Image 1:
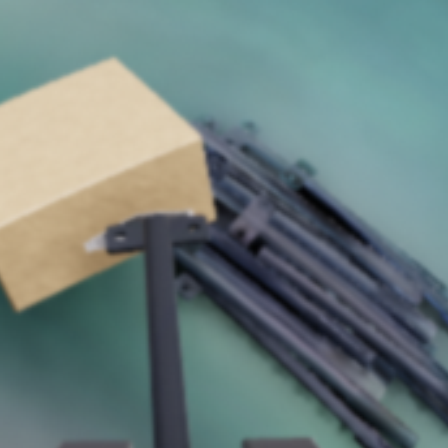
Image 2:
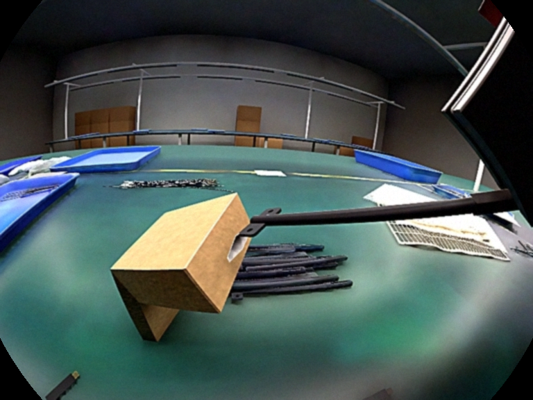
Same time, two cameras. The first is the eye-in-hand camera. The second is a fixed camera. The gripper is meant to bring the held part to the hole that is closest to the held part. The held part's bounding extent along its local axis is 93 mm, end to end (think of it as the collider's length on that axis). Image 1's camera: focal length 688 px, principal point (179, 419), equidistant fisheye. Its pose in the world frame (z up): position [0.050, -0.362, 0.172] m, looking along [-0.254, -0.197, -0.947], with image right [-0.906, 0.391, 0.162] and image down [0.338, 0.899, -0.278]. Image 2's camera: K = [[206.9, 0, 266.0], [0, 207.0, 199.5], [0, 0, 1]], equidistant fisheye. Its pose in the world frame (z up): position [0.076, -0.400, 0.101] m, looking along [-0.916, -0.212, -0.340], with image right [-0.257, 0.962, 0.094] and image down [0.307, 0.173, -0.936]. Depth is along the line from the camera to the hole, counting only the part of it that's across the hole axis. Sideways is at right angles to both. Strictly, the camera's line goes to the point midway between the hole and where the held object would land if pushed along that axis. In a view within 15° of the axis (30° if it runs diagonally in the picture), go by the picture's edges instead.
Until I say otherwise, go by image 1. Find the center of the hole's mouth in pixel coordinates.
(139, 228)

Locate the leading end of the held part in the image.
(155, 220)

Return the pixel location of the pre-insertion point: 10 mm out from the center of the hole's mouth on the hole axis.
(160, 256)

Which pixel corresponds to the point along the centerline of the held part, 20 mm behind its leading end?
(160, 293)

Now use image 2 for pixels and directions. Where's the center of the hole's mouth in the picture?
(239, 242)

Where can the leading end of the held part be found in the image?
(253, 221)

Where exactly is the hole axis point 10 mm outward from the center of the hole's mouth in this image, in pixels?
(262, 238)

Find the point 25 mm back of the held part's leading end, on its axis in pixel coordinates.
(315, 218)

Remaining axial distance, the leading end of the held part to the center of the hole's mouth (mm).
9.2 mm

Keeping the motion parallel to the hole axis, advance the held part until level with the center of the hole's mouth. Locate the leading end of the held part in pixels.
(231, 225)

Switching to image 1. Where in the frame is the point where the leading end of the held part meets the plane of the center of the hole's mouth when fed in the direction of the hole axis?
(136, 195)

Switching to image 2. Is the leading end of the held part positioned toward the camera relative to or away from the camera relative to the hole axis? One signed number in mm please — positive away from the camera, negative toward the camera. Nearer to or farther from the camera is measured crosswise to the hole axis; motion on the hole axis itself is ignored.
-3.2

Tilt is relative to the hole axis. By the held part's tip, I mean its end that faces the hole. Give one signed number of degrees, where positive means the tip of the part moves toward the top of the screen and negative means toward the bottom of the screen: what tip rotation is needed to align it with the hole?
-8

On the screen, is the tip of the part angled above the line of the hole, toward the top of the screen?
Yes

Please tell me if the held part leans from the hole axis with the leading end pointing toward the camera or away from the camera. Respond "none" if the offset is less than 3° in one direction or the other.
away

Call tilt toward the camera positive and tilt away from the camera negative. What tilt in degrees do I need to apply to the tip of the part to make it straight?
+20°

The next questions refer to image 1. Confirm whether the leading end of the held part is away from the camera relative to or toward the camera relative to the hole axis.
toward

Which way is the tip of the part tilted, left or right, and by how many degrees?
Right, 19 degrees
